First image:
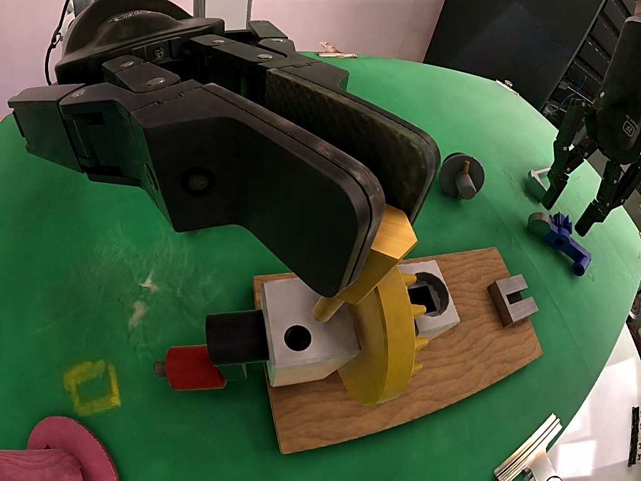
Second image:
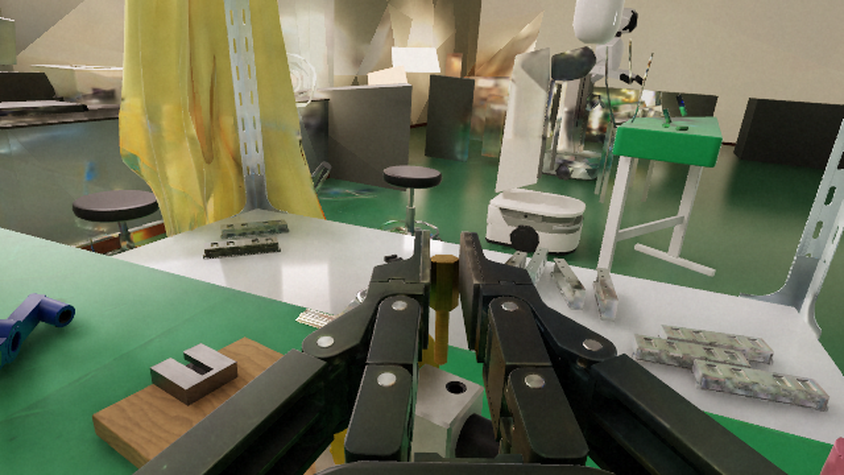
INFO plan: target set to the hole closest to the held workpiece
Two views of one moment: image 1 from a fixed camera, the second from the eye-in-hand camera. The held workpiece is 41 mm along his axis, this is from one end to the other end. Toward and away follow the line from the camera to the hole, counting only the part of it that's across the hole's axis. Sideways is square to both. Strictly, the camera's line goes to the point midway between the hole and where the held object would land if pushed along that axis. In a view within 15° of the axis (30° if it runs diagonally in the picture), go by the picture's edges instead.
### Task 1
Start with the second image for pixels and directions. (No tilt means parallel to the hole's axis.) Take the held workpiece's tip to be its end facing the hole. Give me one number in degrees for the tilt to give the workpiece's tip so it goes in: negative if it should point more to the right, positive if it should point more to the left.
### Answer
+2°

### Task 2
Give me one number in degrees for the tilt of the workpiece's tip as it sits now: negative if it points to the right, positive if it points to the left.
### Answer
-2°

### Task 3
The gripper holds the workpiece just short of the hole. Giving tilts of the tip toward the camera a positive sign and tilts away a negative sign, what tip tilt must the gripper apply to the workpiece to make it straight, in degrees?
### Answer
-4°

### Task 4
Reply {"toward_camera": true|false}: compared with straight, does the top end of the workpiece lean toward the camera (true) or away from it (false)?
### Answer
{"toward_camera": false}

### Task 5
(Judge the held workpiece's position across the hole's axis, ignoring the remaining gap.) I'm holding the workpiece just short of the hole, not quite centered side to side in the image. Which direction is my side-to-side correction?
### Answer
Rightward.

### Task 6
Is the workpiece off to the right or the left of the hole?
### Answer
It's off to the left.

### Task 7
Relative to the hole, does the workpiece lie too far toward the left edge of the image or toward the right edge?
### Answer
It lies too far toward the left edge.
